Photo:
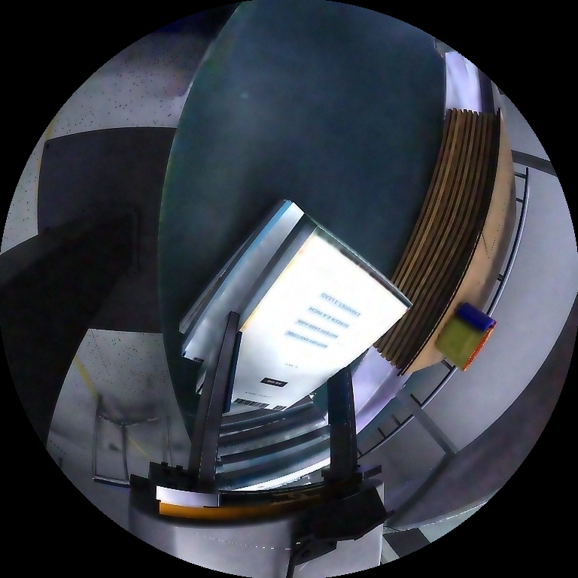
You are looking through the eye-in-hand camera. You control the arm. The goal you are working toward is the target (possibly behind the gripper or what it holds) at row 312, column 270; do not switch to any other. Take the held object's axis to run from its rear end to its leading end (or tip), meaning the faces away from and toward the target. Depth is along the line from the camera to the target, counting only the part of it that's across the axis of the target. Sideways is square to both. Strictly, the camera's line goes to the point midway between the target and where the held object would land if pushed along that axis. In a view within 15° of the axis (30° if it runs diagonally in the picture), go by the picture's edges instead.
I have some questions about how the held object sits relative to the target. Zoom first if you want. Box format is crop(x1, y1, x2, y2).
crop(80, 160, 410, 490)
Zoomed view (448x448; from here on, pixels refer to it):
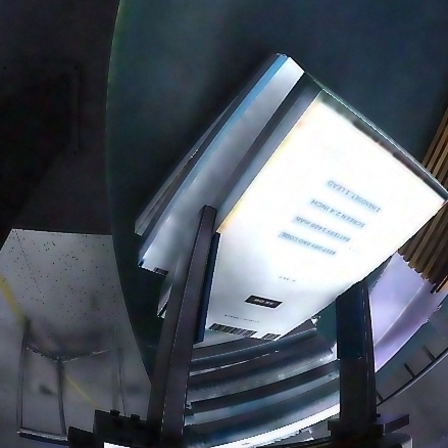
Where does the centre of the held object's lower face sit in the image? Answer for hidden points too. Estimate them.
(282, 238)
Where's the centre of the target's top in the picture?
(258, 206)
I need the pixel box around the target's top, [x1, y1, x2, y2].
[136, 55, 375, 297]
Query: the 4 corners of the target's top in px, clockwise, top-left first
(289, 55), (375, 145), (241, 297), (136, 266)
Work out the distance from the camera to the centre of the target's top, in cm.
16.6 cm
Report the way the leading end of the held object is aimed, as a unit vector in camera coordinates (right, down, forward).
[-0.15, -0.56, 0.82]
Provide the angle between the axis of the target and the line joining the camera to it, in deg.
39°
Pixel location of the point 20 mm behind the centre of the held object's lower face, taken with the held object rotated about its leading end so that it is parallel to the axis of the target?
(297, 263)
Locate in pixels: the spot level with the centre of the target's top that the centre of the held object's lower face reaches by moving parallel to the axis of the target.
(265, 209)
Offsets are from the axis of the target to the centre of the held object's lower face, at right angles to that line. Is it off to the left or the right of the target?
right
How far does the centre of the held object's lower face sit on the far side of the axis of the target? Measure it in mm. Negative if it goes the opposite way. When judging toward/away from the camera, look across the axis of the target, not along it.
5.1
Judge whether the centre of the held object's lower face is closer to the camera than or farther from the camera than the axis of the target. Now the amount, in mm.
Farther, 5.1 mm
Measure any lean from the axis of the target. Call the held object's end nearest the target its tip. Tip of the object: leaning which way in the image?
Right
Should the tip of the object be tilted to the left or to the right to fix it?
The tip should be tilted to the left.
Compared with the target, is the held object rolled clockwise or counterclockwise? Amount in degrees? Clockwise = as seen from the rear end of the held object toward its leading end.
Counterclockwise, 8°
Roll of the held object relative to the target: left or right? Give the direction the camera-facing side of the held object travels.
Left
